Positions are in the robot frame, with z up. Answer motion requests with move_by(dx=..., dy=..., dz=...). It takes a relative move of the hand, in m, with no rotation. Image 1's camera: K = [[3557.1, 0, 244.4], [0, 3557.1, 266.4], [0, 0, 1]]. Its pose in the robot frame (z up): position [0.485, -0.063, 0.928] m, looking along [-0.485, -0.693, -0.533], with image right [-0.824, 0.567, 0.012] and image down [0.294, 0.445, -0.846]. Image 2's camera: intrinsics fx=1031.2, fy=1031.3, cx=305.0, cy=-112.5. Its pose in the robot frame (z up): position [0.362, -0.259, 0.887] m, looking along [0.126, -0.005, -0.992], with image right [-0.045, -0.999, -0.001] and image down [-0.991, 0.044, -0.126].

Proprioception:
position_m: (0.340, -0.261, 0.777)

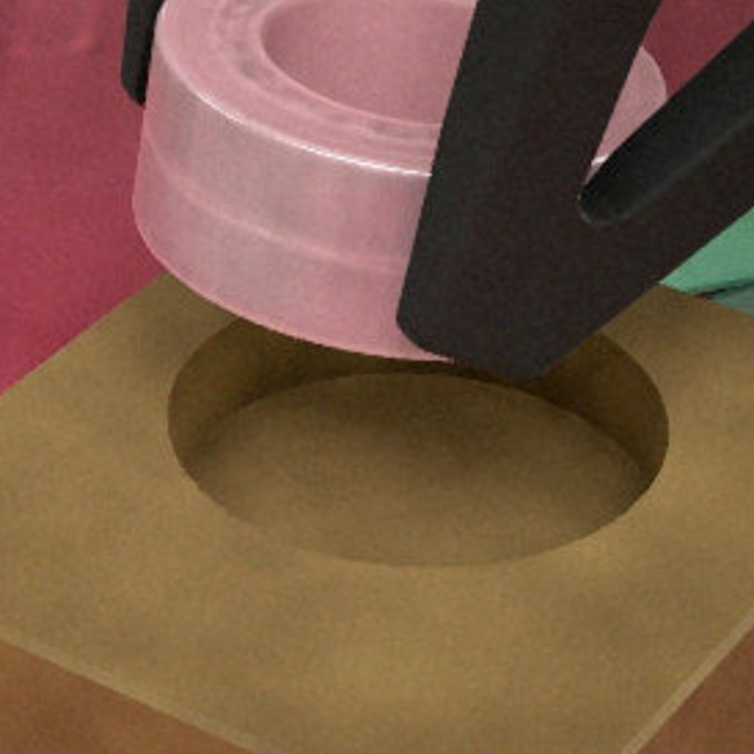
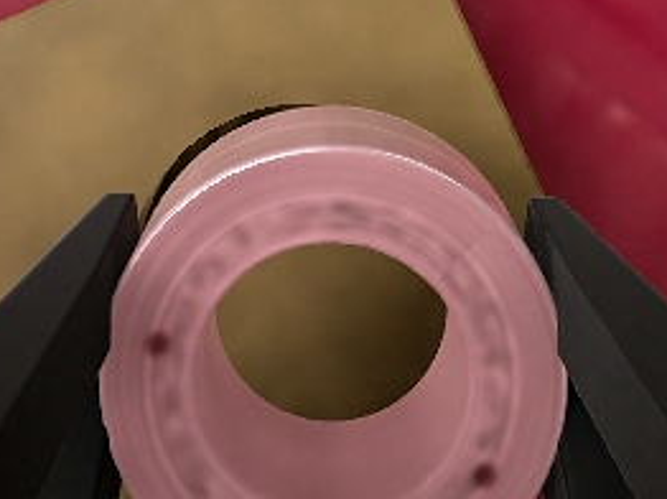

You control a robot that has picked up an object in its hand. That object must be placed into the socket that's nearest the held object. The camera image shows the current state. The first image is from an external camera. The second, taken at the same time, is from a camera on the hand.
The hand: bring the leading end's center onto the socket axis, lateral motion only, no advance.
move_by(dx=-0.002, dy=0.003, dz=0.000)
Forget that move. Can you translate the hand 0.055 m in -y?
move_by(dx=0.000, dy=-0.055, dz=0.000)
